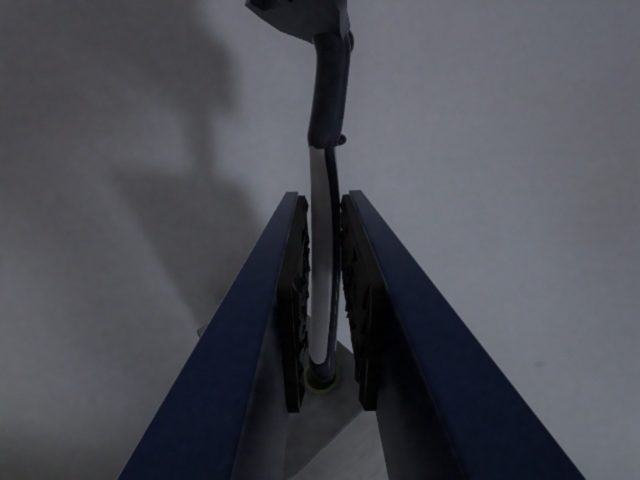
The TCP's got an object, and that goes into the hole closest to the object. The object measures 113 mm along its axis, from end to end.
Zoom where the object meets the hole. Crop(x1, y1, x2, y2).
crop(250, 290, 390, 430)
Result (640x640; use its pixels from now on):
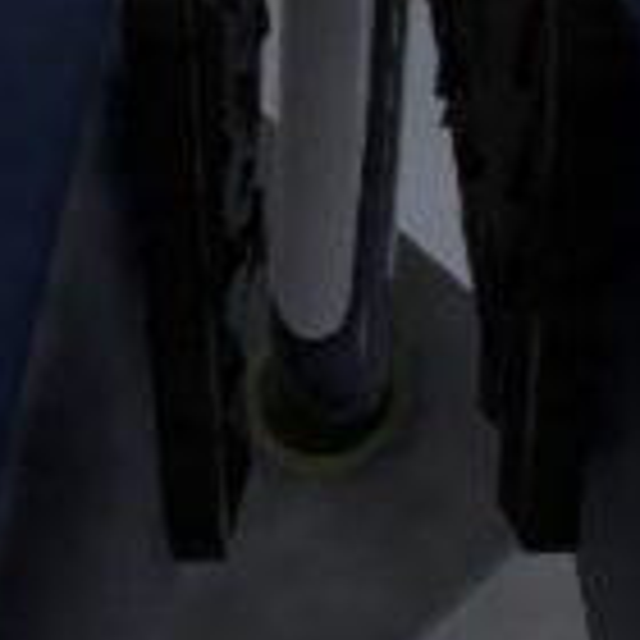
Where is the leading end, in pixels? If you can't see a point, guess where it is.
(332, 382)
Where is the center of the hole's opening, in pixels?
(324, 387)
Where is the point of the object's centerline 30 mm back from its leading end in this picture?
(334, 78)
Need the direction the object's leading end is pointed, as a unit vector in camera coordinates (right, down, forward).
[0.00, 0.91, 0.41]
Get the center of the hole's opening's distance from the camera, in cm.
12.3 cm
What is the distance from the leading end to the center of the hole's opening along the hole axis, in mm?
3.7 mm
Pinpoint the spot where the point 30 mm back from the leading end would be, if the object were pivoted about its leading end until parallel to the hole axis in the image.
(226, 107)
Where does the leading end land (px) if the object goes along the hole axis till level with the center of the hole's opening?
(343, 411)
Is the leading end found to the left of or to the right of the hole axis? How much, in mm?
Right, 0.7 mm
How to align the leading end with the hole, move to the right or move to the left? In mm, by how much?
Left, 0.7 mm
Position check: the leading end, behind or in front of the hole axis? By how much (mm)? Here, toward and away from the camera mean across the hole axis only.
In front, 2.9 mm
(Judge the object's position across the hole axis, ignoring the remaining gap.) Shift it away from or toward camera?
Away
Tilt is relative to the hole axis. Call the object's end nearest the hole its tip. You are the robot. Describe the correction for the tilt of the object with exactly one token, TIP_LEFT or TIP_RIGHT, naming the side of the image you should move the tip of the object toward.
TIP_RIGHT
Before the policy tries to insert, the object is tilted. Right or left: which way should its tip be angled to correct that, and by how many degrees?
Right, 15 degrees
